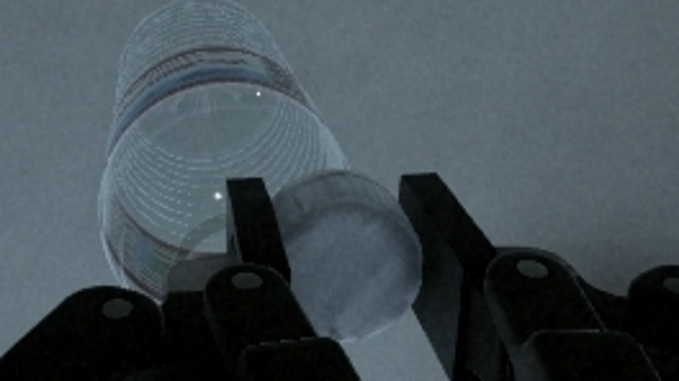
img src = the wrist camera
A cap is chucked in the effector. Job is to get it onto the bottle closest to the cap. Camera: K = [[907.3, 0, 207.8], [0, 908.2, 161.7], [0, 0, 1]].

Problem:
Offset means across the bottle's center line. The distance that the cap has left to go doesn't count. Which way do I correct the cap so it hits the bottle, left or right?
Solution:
left

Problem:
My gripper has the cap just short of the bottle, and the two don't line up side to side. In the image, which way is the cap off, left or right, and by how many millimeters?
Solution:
Right, 19.6 mm

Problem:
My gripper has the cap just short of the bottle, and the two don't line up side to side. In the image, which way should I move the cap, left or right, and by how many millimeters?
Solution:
Left, 19.6 mm

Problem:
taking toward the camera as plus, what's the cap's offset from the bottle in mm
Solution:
+11.8 mm

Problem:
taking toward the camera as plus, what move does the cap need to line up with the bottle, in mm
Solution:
-11.8 mm

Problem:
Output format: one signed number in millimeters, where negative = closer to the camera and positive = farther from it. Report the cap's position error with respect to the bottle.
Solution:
-11.8
